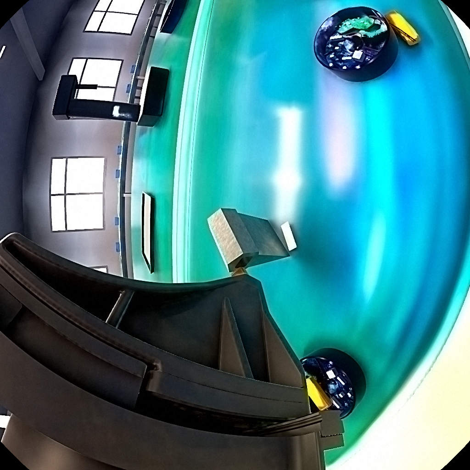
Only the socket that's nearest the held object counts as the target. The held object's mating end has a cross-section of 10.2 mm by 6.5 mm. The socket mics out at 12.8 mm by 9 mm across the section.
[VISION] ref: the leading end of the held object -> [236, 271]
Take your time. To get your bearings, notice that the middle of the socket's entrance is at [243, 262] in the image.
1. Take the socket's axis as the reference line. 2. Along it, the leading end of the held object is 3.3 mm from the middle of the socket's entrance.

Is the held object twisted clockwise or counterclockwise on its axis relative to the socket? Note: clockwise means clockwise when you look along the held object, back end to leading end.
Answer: clockwise
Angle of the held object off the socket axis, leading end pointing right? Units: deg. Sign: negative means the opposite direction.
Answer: -6
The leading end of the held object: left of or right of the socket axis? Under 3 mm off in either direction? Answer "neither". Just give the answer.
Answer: left
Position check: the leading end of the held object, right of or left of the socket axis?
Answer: left
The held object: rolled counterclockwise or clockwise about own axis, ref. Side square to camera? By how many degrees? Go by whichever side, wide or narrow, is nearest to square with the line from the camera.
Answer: Can't tell exactly from this view: probably between 7 degrees counterclockwise and 36 degrees counterclockwise. I'd look again from closer, or from another side.
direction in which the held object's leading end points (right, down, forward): [-0.47, -0.71, 0.53]
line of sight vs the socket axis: 66 degrees
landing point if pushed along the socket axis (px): [234, 266]
